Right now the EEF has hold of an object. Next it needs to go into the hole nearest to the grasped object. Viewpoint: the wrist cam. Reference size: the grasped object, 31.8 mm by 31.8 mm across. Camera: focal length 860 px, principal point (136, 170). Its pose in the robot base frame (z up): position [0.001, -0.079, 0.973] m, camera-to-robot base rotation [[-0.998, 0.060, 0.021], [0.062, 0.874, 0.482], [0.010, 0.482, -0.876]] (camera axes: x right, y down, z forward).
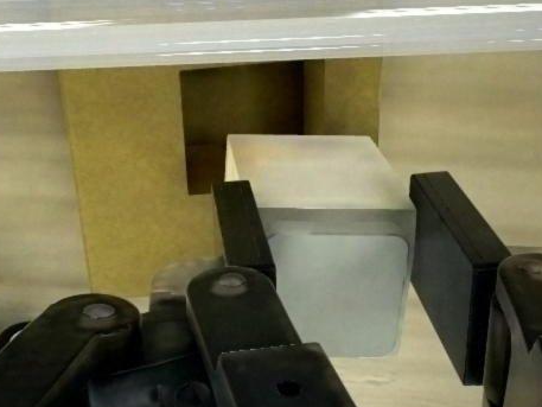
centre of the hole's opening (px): (253, 129)
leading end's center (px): (292, 199)
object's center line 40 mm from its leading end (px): (327, 289)
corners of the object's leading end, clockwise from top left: (227, 133), (370, 135), (354, 261), (220, 259)
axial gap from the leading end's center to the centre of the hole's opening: 11.6 mm
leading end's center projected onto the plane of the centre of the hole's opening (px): (284, 174)
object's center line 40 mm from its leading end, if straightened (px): (328, 307)
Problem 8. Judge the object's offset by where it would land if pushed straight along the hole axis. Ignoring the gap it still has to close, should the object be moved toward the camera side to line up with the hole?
Yes
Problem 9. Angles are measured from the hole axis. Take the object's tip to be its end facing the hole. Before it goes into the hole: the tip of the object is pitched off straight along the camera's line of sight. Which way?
Away from the lens
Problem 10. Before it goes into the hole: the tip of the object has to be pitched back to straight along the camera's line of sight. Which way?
Toward the lens
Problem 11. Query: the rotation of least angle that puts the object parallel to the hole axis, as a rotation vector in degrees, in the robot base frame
[-6, -1, 0]
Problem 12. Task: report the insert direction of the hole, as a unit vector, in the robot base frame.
[0.00, 0.00, -1.00]
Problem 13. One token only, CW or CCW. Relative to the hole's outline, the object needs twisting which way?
CCW
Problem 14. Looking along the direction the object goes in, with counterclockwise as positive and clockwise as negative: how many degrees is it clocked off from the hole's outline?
-6°
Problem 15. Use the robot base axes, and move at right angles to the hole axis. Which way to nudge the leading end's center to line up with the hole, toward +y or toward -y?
-y
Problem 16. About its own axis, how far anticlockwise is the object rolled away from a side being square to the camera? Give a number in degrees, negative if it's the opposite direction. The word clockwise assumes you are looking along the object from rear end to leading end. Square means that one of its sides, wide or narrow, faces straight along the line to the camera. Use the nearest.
-23
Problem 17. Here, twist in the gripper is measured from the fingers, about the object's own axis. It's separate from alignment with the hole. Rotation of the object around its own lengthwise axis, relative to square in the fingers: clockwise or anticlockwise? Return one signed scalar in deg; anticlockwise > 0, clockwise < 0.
-5
